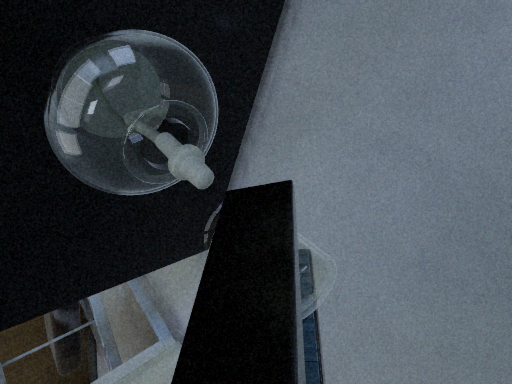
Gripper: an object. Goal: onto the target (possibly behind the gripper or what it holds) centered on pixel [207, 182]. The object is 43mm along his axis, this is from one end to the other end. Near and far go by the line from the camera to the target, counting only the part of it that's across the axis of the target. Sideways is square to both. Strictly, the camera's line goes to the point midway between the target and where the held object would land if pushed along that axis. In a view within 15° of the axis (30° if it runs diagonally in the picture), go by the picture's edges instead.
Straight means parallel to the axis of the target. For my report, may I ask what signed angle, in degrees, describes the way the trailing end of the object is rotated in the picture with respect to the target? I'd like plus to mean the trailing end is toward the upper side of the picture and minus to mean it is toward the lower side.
+2°

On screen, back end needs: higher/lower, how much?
Lower, 2°

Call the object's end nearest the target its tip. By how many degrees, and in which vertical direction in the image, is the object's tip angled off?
2° down

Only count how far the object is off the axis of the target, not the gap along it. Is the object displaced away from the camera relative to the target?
Yes

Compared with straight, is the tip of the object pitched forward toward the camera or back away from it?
The tip is pitched back away from the camera.

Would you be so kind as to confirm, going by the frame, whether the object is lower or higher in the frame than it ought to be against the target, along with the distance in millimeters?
Lower, 3.5 mm

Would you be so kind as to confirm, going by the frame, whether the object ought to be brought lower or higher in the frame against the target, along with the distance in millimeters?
Higher, 3.5 mm
